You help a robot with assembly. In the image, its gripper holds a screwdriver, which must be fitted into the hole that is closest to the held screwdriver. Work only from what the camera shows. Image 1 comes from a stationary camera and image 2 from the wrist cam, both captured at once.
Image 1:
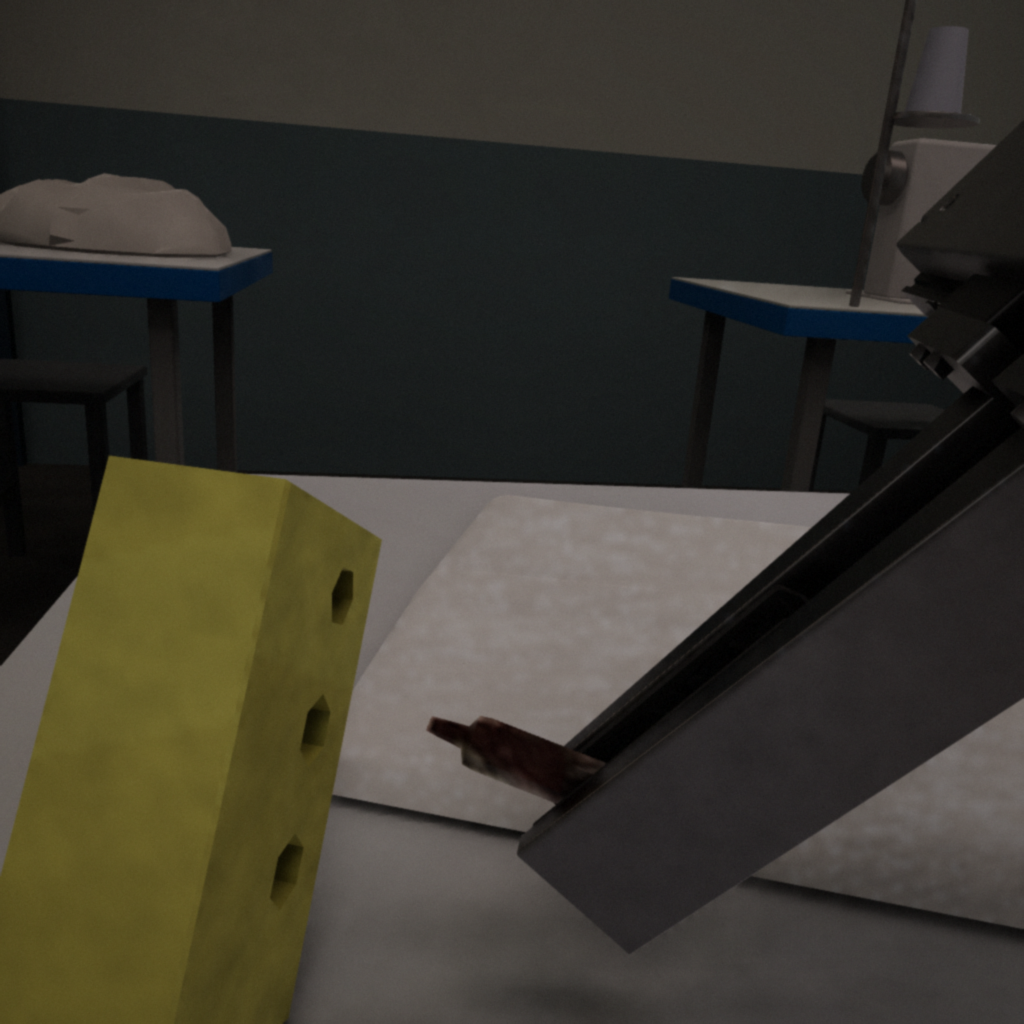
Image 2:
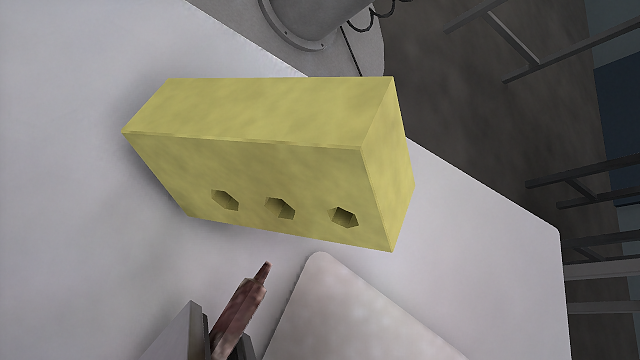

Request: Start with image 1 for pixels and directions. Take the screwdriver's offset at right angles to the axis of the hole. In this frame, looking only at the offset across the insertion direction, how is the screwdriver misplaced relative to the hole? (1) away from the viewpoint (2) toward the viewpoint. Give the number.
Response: 1
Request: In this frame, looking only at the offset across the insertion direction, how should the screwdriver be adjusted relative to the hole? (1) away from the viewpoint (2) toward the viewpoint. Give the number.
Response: 2
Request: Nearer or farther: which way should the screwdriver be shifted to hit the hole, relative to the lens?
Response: Nearer
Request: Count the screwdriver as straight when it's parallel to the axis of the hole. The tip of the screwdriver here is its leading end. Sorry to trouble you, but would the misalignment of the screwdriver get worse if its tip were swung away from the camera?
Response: No
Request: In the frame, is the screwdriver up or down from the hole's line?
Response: It's up from the line in the frame.
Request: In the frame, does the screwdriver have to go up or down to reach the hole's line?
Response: It has to go down in the frame.
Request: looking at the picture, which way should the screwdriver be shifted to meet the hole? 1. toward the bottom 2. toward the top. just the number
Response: 1
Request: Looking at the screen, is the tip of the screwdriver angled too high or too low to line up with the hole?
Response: Too high
